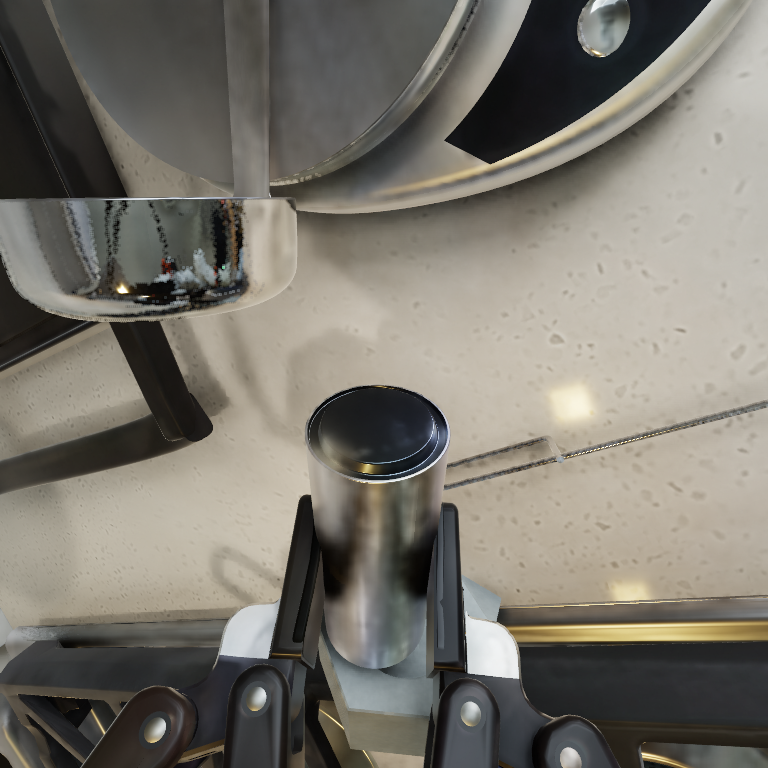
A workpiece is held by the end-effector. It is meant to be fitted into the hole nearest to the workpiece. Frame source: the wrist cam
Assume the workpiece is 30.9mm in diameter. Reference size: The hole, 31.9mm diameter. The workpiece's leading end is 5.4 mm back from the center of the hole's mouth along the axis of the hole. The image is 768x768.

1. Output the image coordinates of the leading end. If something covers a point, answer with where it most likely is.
(375, 615)
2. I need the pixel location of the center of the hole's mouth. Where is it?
(404, 624)
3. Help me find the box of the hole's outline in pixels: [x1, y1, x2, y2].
[354, 578, 455, 678]
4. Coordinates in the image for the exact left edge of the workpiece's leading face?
(325, 612)
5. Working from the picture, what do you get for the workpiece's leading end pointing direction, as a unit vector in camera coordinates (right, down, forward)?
[-0.02, 0.80, 0.60]
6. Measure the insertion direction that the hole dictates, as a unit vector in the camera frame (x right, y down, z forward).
[-0.02, 0.81, 0.59]
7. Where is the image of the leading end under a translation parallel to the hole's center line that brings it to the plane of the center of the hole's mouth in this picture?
(375, 624)
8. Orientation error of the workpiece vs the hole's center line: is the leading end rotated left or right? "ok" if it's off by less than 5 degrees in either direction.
ok
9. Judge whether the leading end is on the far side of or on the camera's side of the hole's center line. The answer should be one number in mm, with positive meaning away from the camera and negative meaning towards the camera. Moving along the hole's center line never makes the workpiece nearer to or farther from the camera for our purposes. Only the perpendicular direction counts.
-0.7
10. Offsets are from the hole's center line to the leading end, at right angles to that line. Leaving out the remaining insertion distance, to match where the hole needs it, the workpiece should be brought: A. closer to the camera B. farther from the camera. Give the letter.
B
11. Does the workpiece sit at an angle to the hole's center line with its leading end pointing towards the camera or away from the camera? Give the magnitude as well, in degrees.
Away, 0.7 degrees
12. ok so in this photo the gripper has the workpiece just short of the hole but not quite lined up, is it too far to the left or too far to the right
too far to the left
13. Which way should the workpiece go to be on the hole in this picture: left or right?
right
